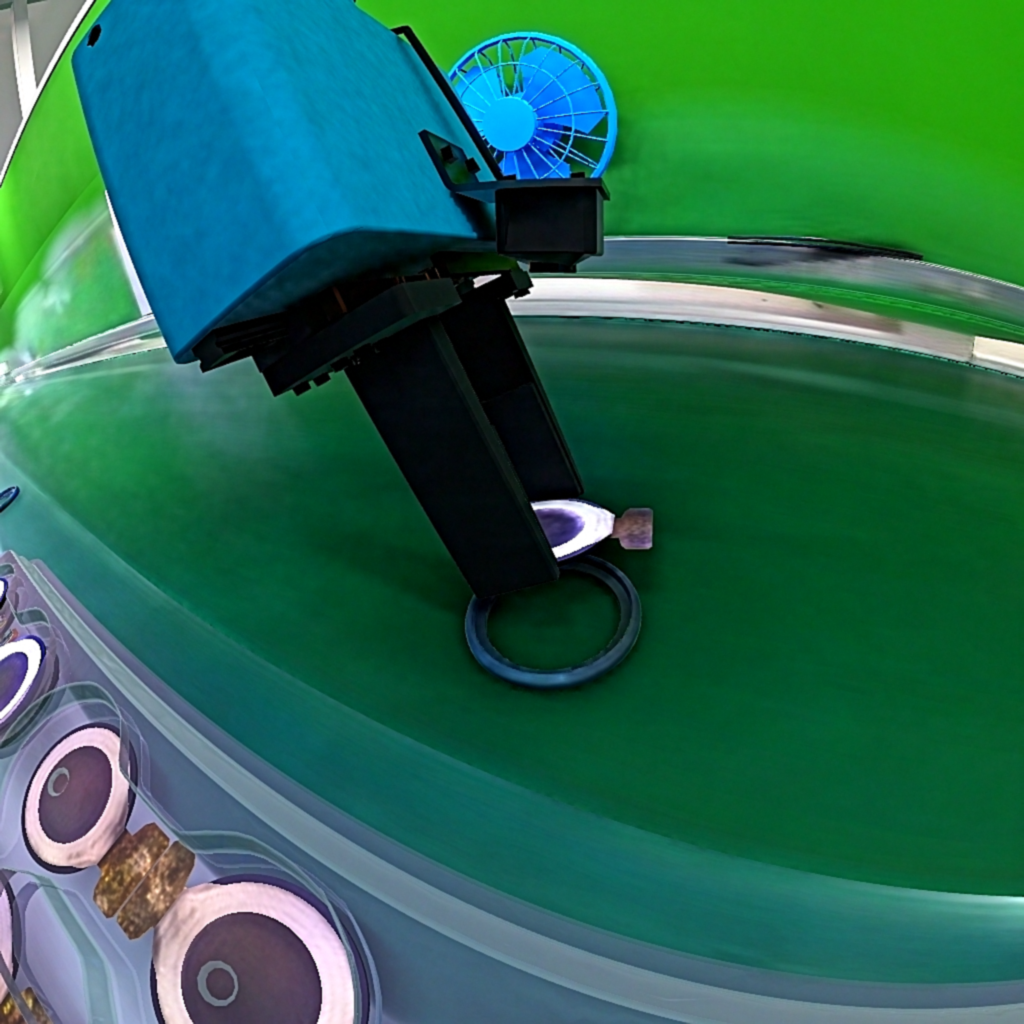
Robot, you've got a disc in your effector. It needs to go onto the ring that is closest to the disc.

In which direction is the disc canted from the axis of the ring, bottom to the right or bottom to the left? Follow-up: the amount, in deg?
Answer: right, 2°
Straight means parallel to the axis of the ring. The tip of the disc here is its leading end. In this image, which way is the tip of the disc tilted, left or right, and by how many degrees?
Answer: Right, 2 degrees
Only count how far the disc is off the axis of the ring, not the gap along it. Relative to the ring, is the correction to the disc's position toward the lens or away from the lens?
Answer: Toward the lens
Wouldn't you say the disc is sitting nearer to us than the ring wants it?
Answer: No
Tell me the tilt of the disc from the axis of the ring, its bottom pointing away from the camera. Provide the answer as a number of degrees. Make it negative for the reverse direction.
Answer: -12
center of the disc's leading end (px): (561, 535)
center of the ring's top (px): (551, 607)
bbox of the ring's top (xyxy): [465, 549, 640, 680]
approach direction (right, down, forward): [0.15, 0.79, 0.59]
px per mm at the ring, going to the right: 3.6
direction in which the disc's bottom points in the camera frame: [0.19, 0.90, 0.40]
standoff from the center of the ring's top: 7.4 mm
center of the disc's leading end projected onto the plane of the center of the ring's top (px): (563, 553)
